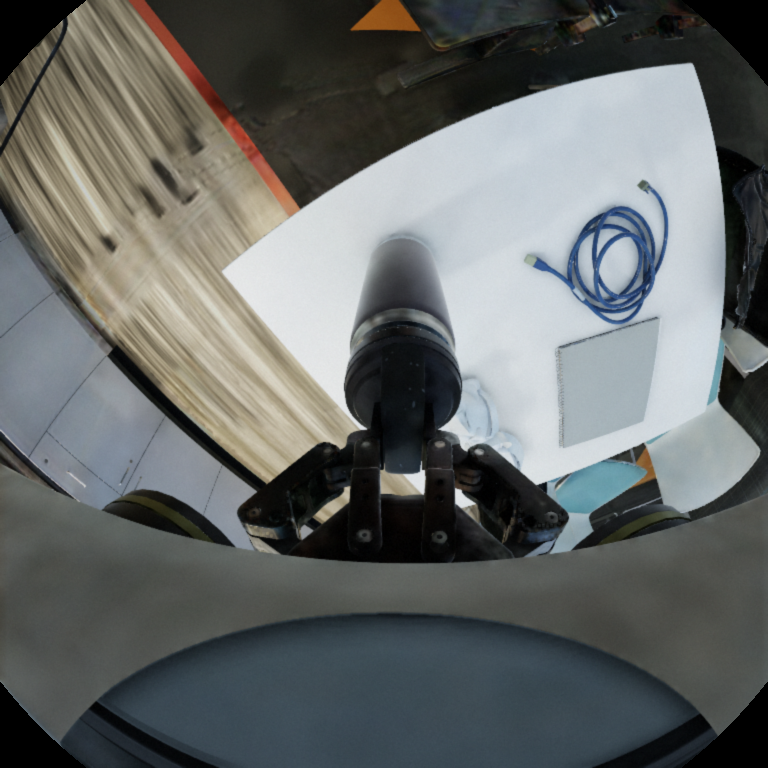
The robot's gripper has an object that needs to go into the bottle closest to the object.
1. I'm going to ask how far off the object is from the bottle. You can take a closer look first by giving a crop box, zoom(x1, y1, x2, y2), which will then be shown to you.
zoom(260, 260, 520, 520)
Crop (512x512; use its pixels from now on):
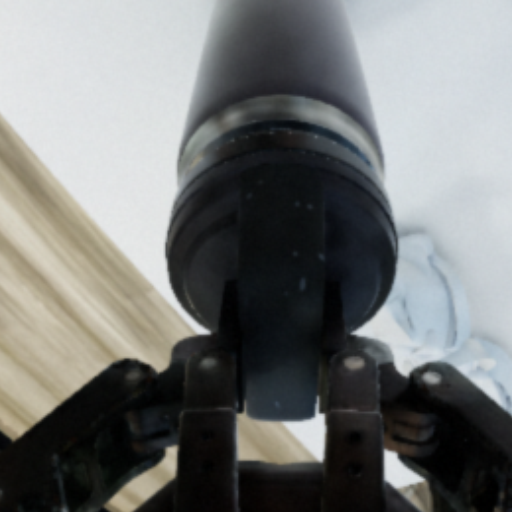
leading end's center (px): (281, 212)
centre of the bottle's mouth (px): (281, 207)
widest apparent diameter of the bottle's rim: 182 px
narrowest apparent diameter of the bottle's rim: 144 px
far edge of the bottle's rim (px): (281, 274)
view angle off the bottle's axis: 38 degrees
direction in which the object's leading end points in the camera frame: [0.05, -0.65, 0.75]
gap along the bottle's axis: 16.1 mm
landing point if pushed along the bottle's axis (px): (281, 186)

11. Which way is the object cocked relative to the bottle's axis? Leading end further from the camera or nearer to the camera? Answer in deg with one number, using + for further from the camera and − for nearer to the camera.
0

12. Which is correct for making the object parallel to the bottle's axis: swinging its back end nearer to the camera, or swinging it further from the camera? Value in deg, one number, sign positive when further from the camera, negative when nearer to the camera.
0

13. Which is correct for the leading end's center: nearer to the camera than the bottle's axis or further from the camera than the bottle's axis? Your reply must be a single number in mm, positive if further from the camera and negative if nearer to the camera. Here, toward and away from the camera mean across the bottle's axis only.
-9.8
